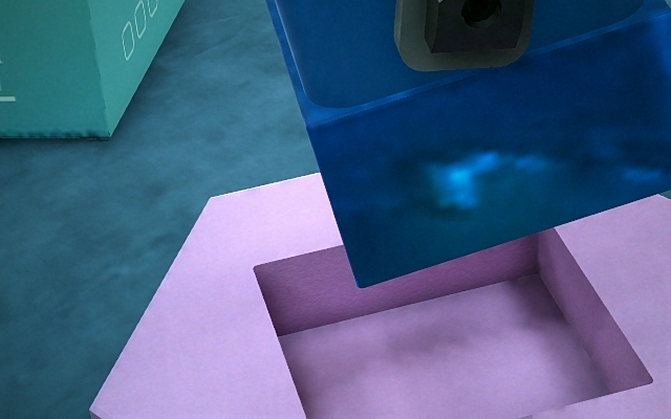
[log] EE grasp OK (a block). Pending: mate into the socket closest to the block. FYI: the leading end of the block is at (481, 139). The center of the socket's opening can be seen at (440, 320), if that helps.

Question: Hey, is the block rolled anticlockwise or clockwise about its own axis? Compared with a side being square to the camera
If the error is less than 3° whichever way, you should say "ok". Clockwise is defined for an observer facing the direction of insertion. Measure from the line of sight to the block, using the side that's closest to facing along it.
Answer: Anticlockwise
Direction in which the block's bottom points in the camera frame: [0.24, 0.75, 0.61]
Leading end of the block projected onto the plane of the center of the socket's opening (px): (492, 329)
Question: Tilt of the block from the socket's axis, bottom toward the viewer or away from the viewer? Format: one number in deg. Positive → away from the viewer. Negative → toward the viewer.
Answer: 3.7
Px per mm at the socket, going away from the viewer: 2.9
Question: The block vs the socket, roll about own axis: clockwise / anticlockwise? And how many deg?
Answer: 3.9° clockwise
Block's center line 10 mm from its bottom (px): (472, 99)
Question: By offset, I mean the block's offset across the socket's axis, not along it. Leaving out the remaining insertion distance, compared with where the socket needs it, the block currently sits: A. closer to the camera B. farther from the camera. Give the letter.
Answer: A
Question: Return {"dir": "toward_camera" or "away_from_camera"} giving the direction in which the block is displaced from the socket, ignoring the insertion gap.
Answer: {"dir": "toward_camera"}
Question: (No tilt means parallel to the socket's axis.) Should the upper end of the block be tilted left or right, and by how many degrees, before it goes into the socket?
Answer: Right, 8.0 degrees
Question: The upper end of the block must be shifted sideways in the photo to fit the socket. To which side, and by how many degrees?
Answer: Right, 8.0°
